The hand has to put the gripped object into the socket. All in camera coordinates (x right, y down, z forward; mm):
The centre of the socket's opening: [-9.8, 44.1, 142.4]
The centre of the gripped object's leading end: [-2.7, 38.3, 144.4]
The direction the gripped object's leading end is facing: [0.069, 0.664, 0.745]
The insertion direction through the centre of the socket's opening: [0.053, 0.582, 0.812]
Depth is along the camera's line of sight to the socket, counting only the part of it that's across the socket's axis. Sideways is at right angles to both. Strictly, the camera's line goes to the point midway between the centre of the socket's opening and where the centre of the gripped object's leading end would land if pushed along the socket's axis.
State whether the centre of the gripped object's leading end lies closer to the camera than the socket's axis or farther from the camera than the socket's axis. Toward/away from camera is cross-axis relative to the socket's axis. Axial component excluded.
farther
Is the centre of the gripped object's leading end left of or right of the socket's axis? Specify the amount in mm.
8.5 mm right
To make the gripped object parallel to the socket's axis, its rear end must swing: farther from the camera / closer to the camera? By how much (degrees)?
6.1° closer
